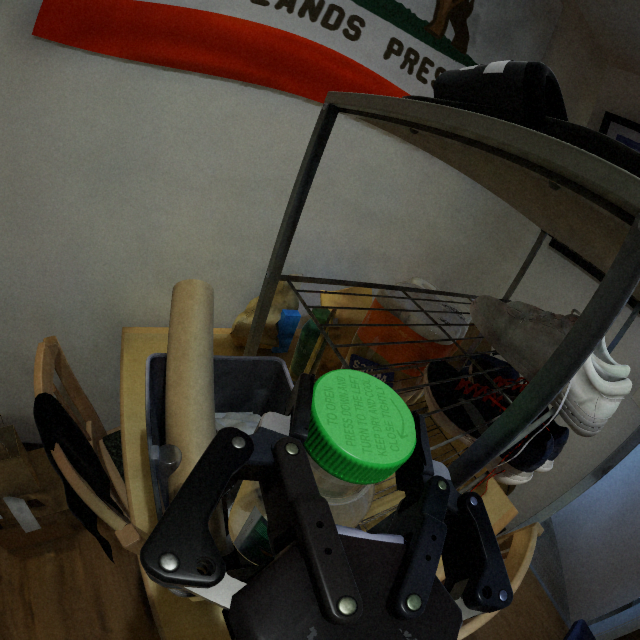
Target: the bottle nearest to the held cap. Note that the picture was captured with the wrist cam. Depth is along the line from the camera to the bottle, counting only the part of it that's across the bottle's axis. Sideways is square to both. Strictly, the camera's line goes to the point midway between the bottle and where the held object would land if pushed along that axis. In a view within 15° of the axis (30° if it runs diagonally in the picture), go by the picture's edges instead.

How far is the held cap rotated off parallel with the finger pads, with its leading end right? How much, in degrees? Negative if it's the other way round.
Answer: 0

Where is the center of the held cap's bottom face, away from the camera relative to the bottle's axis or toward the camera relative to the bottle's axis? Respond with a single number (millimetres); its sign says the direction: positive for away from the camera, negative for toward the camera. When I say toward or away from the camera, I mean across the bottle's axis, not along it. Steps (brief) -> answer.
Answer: Leading end at x=351, y=432, bottle at x=342, y=442
Gap along the axis ≈ 8.3 mm
Pushed straight on, it lands at x=345, y=440
Its miss has a component of 3.0 px away from the camera
Scale that way ≈ 1.43 px/mm
Offset = 3.0 / 1.43 = 2.1 mm
Answer: 2.1
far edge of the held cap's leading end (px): x=372, y=401
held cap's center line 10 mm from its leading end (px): x=361, y=421
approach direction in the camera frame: [-0.34, 0.79, 0.51]
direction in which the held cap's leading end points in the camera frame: [-0.40, 0.75, 0.52]
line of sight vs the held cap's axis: 45°
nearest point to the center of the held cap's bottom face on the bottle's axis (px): x=348, y=433
